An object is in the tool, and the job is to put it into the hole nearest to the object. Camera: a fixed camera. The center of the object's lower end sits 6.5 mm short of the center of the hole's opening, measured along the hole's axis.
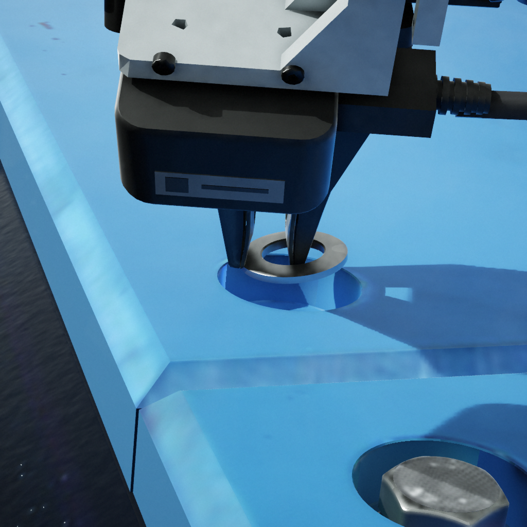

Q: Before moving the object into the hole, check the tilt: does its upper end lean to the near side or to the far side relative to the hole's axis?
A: near side
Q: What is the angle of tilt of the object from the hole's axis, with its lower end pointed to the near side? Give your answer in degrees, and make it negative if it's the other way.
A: -4
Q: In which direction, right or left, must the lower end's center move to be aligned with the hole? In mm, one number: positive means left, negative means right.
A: 0.4
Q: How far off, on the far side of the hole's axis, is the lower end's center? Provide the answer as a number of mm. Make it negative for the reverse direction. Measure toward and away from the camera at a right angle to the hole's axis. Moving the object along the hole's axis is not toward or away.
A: -0.4
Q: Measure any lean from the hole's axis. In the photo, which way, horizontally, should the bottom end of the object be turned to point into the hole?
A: Left
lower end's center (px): (293, 260)
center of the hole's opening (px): (289, 281)
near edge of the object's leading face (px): (291, 284)
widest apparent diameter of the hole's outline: 144 px
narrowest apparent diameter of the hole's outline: 55 px
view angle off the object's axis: 65°
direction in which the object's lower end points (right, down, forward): [0.08, 0.90, 0.42]
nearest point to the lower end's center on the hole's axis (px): (292, 259)
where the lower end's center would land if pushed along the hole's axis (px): (291, 281)
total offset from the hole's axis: 0.6 mm
